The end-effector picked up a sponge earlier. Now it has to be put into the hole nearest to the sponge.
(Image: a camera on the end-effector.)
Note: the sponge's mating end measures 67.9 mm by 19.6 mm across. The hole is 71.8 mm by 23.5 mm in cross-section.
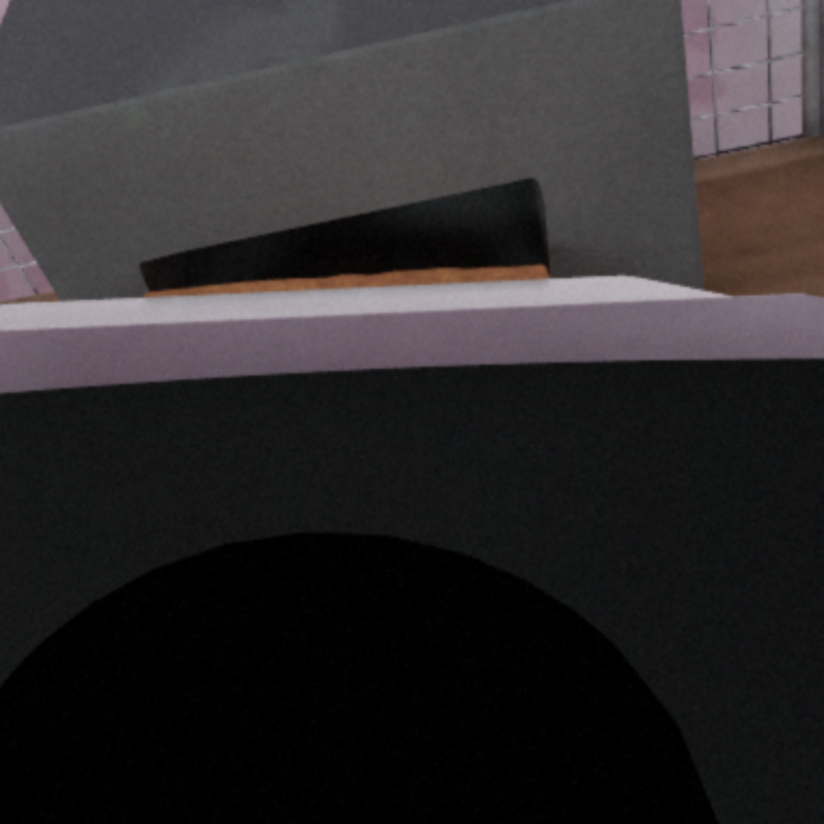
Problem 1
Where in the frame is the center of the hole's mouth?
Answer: [348, 268]
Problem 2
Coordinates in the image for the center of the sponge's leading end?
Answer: [346, 309]
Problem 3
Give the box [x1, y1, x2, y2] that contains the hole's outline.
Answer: [132, 176, 557, 346]
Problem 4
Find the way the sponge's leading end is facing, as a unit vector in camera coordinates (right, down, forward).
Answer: [-0.05, -0.65, 0.76]
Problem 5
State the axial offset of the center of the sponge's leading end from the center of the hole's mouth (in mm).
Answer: 10.4 mm
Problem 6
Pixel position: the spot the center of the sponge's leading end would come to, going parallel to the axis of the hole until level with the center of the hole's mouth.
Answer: [346, 267]
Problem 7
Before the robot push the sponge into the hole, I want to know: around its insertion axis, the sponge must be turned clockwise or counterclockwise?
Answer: Counterclockwise
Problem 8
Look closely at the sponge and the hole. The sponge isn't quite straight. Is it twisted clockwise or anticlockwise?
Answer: clockwise
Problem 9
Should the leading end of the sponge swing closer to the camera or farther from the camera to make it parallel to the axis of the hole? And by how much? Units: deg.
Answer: closer, 4°
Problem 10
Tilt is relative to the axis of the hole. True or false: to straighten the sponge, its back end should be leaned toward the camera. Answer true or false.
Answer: false
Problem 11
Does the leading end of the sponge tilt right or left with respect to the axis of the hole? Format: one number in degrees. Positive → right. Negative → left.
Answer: -1
